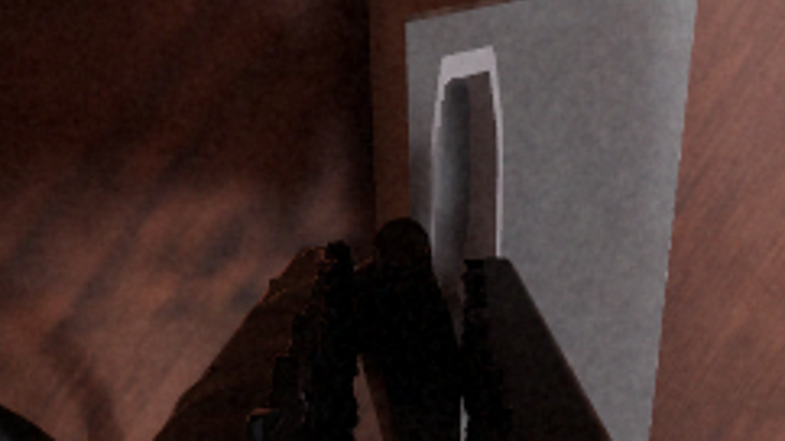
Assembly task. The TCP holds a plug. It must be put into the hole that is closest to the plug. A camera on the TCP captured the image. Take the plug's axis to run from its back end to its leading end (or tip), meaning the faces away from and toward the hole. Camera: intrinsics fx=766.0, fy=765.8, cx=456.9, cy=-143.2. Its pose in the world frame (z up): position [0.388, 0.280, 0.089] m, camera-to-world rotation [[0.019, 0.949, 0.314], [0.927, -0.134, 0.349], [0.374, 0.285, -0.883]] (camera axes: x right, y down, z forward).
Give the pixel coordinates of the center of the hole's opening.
(466, 222)
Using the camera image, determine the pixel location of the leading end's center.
(385, 293)
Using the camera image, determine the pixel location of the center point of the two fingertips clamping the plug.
(408, 303)
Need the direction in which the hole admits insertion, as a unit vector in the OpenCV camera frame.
[-0.37, -0.28, 0.88]
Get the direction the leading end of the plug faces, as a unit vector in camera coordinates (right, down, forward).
[-0.38, -0.48, 0.79]
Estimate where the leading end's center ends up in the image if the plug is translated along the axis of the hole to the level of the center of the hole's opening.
(375, 267)
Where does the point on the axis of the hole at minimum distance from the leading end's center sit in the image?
(479, 246)
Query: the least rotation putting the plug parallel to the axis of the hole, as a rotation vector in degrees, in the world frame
[1, -12, 0]
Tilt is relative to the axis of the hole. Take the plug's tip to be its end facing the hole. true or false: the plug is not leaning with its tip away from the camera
true
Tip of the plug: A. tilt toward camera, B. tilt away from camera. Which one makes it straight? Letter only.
B
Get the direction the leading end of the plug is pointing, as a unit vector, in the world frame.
[-0.21, -0.02, -0.98]
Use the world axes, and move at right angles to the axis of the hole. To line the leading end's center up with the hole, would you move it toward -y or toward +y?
+y
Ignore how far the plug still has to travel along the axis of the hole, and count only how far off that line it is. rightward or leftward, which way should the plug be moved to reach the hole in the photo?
rightward
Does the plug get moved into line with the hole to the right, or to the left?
right
